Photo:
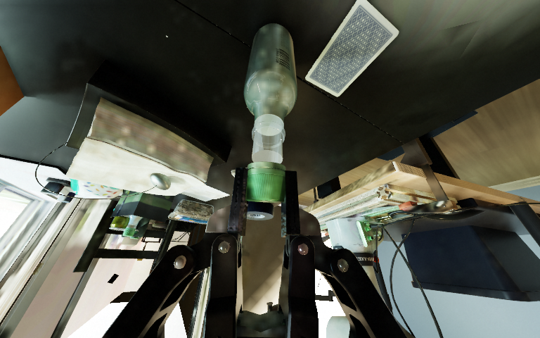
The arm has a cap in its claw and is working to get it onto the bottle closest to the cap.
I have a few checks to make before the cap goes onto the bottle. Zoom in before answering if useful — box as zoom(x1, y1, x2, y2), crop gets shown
zoom(210, 130, 310, 230)
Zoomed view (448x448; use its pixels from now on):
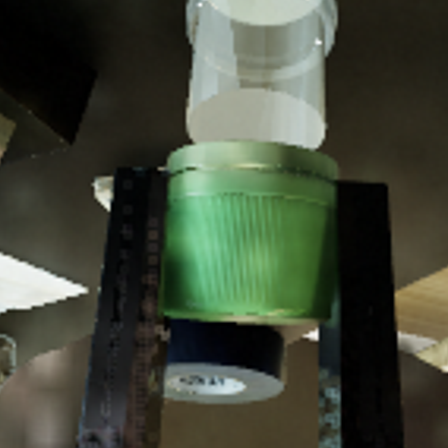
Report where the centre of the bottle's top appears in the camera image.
[256, 131]
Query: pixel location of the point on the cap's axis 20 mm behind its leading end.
[246, 300]
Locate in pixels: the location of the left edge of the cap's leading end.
[168, 159]
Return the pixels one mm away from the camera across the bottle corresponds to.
3.7
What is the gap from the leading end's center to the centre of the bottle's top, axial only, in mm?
5.0 mm
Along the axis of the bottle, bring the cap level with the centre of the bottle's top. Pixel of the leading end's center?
[254, 135]
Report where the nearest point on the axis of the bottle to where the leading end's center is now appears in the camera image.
[255, 159]
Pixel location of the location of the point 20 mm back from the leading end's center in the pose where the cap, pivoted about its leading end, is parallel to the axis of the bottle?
[247, 291]
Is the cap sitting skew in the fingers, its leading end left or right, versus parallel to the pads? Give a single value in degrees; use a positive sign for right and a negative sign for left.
0
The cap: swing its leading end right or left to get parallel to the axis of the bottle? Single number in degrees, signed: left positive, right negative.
0
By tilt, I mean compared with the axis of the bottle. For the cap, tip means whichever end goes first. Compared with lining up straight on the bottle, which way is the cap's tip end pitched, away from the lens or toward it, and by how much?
Toward the lens, 16°
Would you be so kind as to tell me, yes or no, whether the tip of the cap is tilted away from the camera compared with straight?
No
